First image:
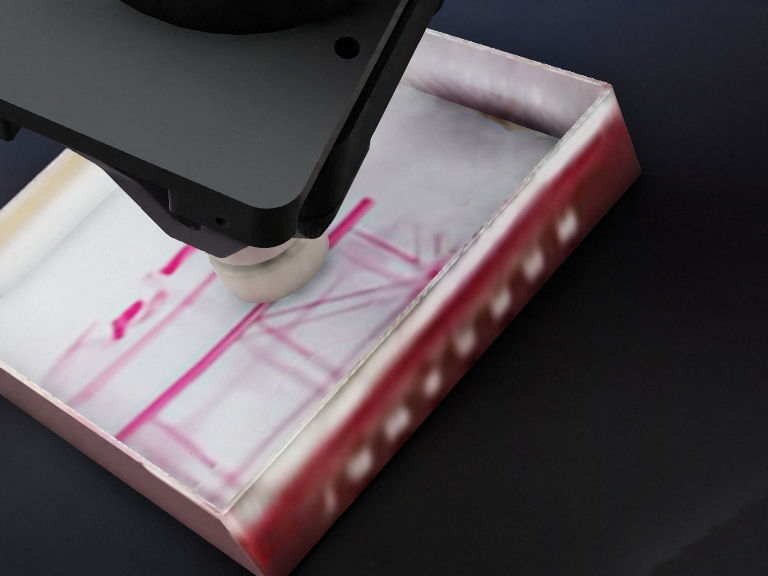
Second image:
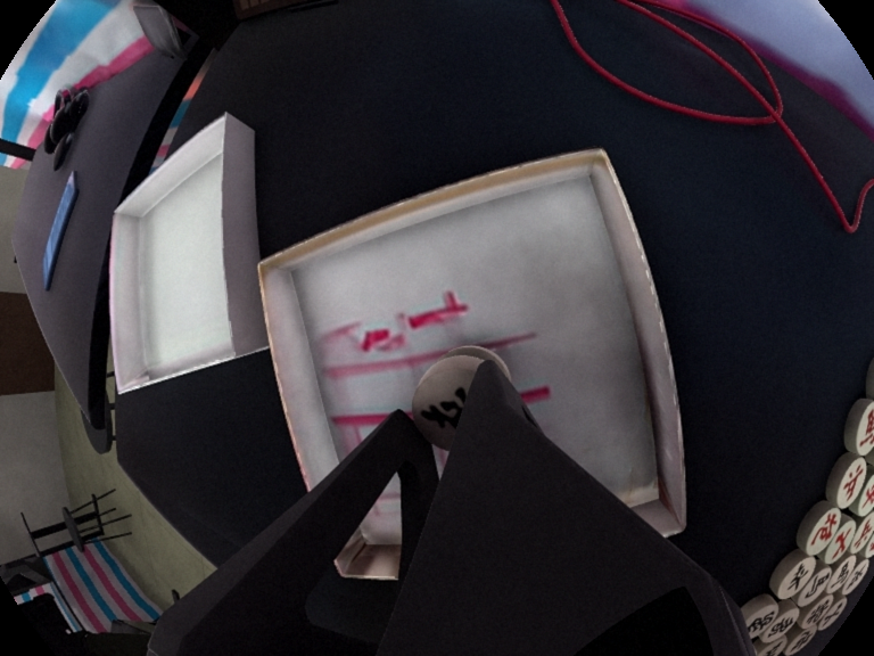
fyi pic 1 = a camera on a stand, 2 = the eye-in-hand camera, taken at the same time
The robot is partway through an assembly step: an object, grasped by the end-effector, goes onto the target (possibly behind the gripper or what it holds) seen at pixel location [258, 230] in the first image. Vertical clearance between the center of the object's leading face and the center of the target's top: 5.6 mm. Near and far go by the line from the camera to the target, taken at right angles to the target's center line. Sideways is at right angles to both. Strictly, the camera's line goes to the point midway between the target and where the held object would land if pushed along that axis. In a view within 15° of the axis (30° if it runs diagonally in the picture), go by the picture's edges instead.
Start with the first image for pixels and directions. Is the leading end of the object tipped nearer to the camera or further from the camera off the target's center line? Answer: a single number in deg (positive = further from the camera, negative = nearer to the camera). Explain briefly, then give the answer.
If it were straight, the object would be seen about 52° from end-on
It's seen about 36° from end-on
Its rear end leans 52 - 36 = 16° nearer to the camera, so its leading end points further from the camera
Answer: 16
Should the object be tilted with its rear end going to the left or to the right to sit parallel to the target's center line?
Left
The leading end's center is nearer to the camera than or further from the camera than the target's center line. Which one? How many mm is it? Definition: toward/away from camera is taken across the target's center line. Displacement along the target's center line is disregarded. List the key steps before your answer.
The first image: leading end at (250, 216), target at (258, 230)
The second image: leading end at (463, 396), target at (467, 390)
Let g be the gap along the axis, d the offset away from the first image's camera, and s the offset to the right in the first image
s ≈ -0.1 mm
In the first image it looks 3.6 mm out along the axis: 0.78 g + 0.62 d = 3.6
In the second image it looks 2.2 mm out along the axis: 0.22 g - 0.8 d - 0.56 s = 2.2
Solving: g = 5.5 mm, d = -1.2 mm
Answer: Nearer, 1.2 mm
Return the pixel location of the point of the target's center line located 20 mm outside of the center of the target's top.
(221, 168)
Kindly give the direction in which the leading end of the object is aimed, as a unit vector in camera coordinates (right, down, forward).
[0.15, 0.51, 0.85]
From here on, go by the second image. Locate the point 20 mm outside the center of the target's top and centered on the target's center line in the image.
(454, 402)
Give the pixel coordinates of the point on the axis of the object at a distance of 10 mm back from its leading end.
(459, 414)
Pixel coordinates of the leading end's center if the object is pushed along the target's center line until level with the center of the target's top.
(466, 393)
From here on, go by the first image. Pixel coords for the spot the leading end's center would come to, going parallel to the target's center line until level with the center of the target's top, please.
(260, 233)
